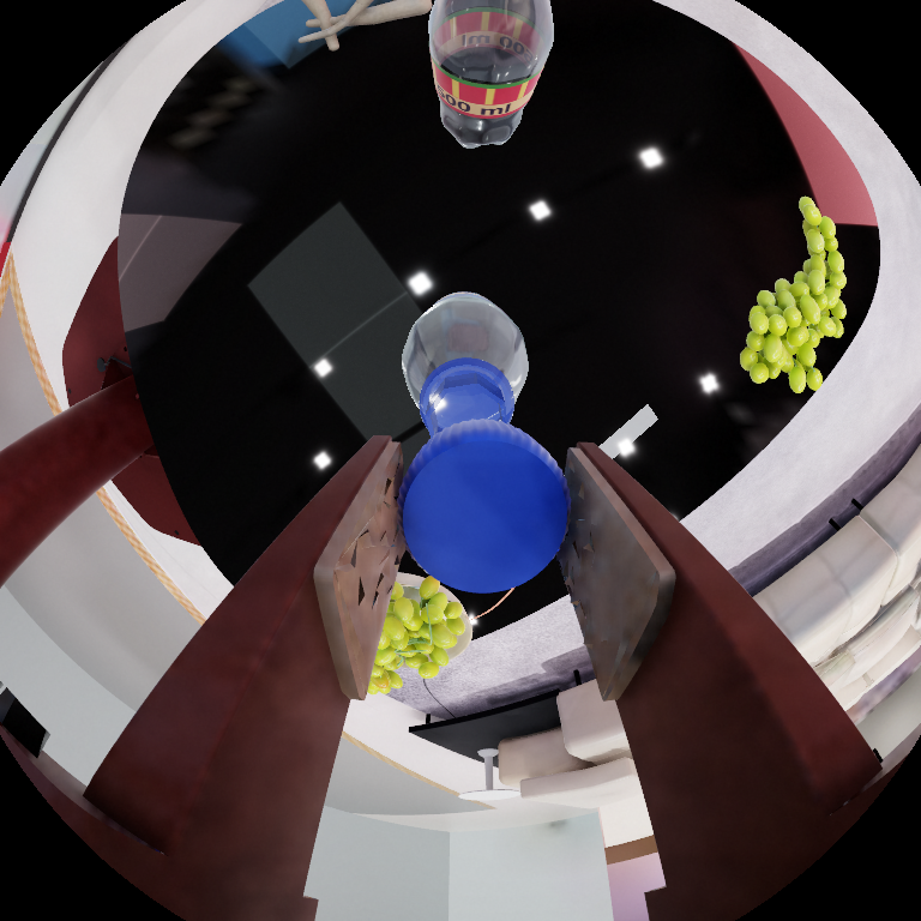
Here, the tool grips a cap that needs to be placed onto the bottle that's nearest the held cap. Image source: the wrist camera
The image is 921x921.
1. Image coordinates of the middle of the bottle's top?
[467, 423]

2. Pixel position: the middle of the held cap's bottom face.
[481, 493]

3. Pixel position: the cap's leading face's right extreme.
[554, 488]

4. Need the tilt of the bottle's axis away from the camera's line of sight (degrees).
22.2

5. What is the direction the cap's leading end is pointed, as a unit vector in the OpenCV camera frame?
[0.01, -0.22, 0.98]

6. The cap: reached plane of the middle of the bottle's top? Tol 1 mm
no

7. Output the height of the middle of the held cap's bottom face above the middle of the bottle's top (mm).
37

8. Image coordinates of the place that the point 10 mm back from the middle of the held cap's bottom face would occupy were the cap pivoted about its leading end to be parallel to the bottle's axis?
[483, 523]

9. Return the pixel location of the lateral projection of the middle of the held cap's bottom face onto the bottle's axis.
[470, 493]

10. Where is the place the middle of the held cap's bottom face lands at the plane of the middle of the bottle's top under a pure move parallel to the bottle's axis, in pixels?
[475, 423]

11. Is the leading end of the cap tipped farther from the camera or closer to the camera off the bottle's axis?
farther
